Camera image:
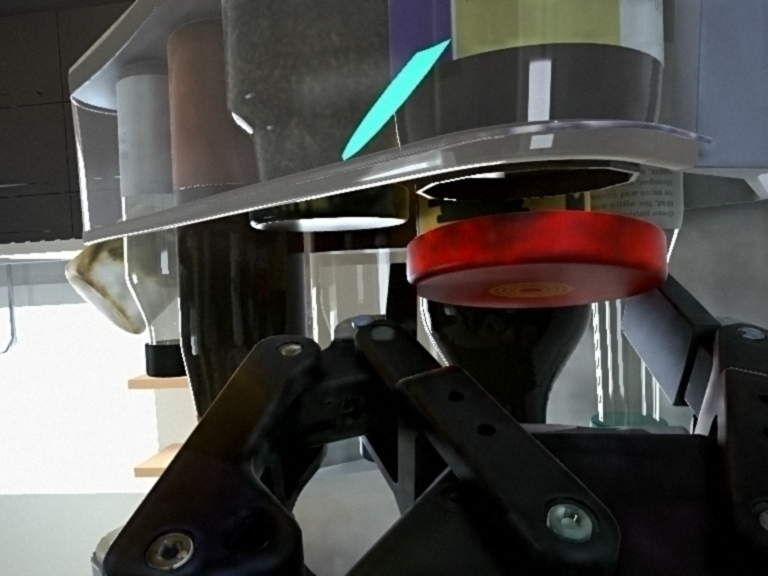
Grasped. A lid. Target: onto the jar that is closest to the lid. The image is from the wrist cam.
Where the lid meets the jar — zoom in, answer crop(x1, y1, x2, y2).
crop(358, 10, 768, 420)
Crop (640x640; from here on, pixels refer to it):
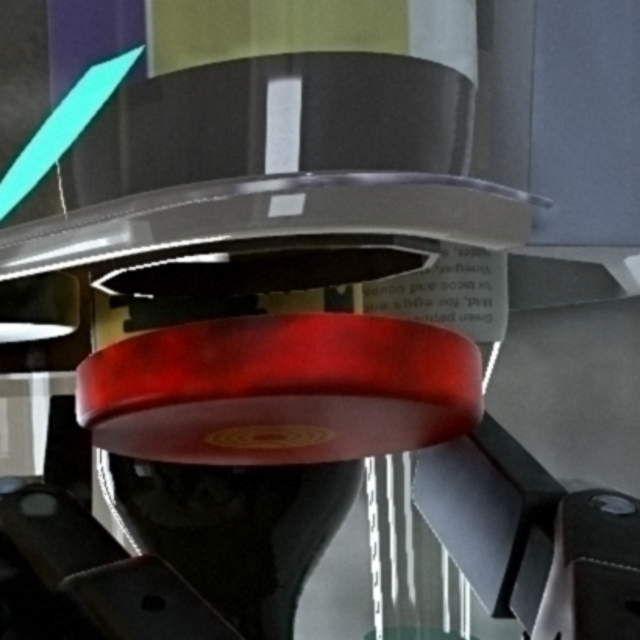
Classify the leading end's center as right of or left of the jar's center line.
right
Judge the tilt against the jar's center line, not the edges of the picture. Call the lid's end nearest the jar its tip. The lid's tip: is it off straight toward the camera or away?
Away, by 13°.
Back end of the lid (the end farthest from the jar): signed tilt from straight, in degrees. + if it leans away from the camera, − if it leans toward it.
-13°
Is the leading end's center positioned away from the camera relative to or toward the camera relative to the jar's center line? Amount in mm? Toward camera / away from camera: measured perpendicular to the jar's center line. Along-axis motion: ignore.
Can't tell exactly from this view: somewhere between 8.0 mm toward and 2.0 mm away. A closer look or another angle would help.
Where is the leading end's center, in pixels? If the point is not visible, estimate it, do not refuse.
x=267, y=372
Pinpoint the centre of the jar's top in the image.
x=258, y=277
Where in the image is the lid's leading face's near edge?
x=265, y=312
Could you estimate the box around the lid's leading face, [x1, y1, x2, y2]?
[75, 311, 480, 412]
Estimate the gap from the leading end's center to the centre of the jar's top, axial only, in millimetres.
16.4 mm
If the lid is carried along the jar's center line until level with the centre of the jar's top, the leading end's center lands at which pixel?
x=263, y=274
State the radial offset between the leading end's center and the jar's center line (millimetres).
4.8 mm
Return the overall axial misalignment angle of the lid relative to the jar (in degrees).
13°
